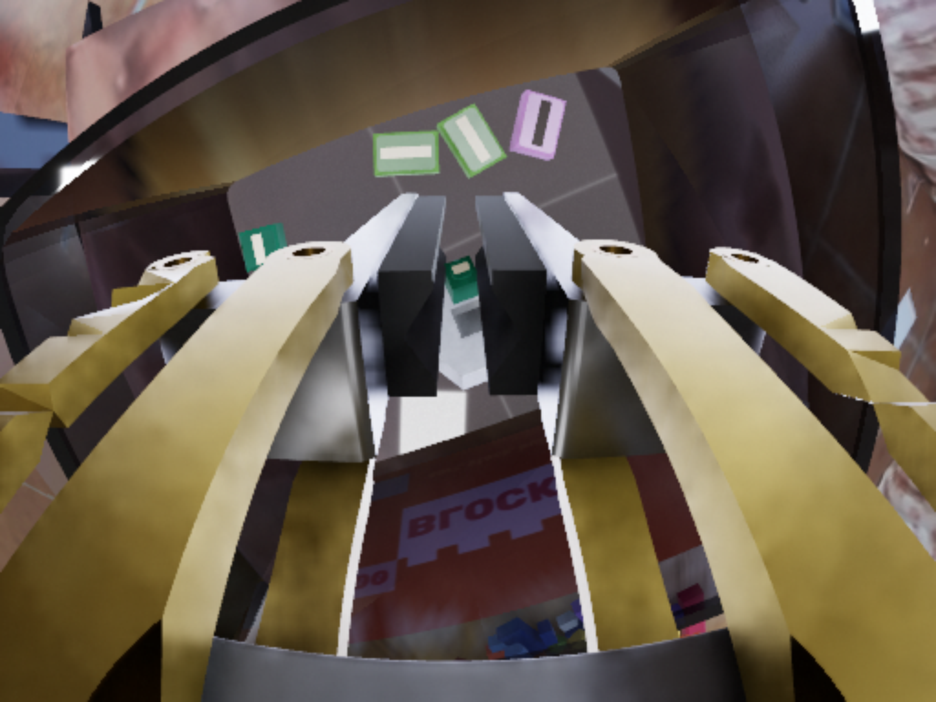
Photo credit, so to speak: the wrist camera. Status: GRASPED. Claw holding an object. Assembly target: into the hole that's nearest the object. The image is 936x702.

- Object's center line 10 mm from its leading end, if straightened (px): (460, 272)

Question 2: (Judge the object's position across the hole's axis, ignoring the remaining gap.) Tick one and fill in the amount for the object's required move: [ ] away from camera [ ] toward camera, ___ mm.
Away from camera, 1 mm
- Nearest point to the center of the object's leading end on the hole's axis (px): (470, 282)
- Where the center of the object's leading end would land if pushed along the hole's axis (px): (464, 322)
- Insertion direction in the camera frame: [0.02, 0.29, 0.96]
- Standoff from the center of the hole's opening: 28 mm

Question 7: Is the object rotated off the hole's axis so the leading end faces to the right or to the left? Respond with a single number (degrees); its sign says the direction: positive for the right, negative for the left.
-1
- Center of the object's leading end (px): (461, 288)
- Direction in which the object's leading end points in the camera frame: [0.00, 0.31, 0.95]
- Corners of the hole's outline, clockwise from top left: (450, 309), (480, 298), (492, 326), (461, 338)
